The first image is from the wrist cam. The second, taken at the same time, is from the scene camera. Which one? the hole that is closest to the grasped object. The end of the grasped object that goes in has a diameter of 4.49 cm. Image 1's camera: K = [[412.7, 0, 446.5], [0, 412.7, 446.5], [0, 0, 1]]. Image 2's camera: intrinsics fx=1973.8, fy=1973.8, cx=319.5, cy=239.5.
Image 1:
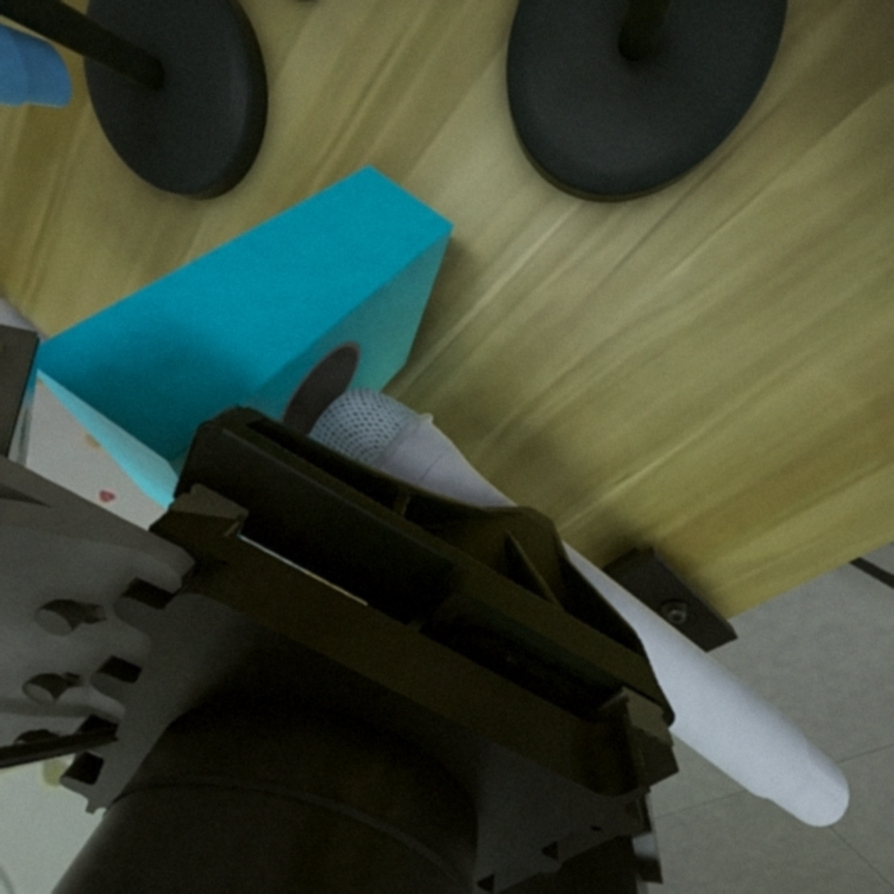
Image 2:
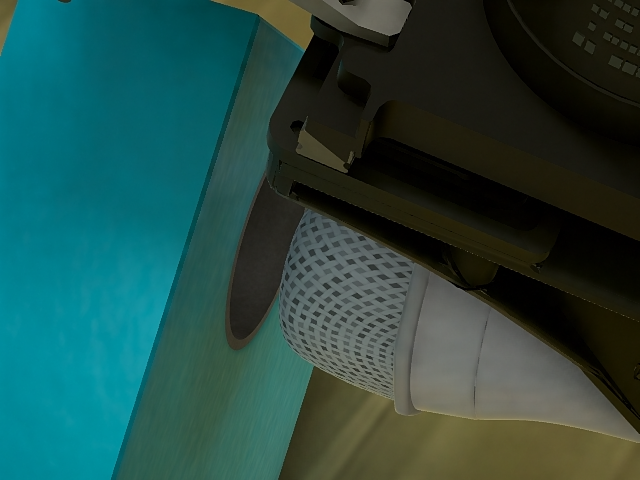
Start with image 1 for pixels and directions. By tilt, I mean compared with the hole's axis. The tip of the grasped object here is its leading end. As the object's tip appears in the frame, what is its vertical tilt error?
Tip tilted up
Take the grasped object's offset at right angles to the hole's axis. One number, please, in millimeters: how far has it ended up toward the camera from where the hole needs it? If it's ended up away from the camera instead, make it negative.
-1.8 mm
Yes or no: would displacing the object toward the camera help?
Yes
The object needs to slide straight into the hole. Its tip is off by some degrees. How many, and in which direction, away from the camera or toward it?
4 degrees, away from the camera.
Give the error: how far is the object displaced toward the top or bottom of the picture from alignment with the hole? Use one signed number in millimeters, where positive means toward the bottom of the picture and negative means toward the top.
+5.0 mm
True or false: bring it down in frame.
False
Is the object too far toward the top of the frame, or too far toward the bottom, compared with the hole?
Too far toward the bottom
